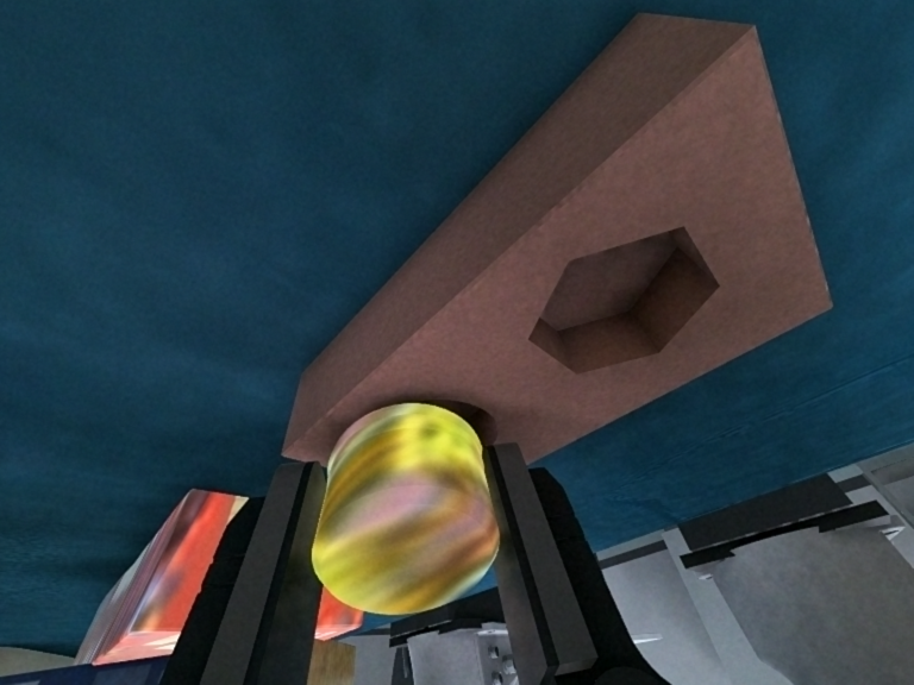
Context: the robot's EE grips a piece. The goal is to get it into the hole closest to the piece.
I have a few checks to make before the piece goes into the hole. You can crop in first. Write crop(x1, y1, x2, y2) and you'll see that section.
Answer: crop(220, 330, 540, 650)
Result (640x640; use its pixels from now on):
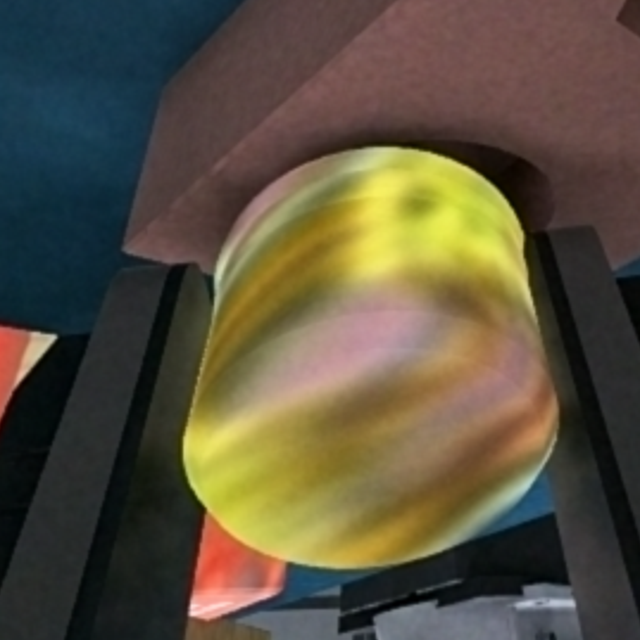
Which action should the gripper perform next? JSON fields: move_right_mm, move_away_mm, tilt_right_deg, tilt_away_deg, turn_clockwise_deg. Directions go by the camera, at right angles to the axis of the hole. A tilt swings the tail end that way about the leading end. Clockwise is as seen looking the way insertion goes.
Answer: {"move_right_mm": 5.4, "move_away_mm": 5.9, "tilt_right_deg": 0, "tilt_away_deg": 20, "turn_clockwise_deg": 0}
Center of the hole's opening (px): [417, 222]
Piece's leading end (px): [374, 269]
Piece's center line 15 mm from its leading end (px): [374, 381]
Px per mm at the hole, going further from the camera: 3.9
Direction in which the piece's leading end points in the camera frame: [-0.13, -0.41, 0.90]
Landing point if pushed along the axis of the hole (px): [373, 201]
